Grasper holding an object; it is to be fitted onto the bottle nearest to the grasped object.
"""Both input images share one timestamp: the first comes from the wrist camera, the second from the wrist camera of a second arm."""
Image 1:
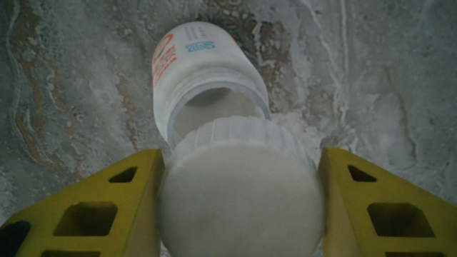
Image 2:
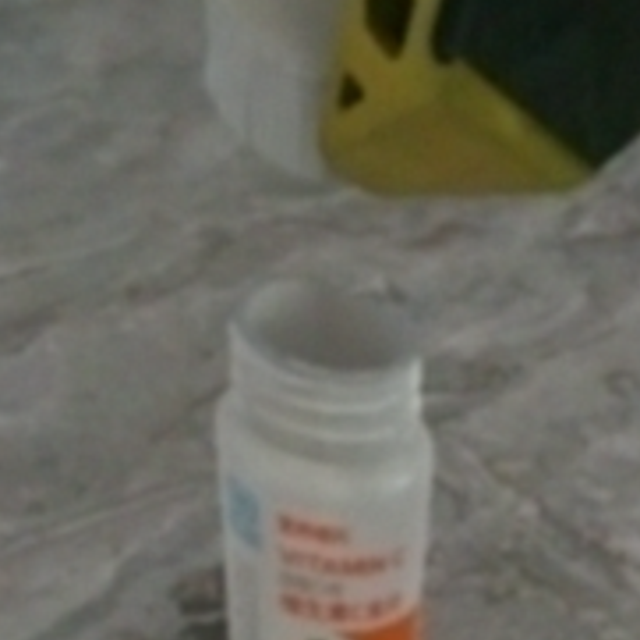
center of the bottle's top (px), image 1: (220, 131)
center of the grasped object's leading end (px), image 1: (240, 188)
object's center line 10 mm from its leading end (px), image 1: (240, 207)
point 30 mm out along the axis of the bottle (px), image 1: (236, 176)
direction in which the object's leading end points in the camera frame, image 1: [0.02, -0.34, 0.94]
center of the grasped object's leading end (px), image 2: (332, 99)
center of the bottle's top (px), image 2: (327, 324)
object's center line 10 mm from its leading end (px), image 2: (334, 31)
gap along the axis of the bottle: 35.0 mm
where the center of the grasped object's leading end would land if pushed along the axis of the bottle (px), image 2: (330, 323)
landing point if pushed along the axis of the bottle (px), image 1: (221, 133)
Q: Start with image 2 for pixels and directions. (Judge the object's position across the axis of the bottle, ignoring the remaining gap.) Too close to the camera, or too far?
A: Too far.
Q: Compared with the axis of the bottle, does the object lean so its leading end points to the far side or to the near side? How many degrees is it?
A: far side, 11.4°
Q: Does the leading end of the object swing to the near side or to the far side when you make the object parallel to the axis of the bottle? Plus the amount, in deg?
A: near side, 11.4°
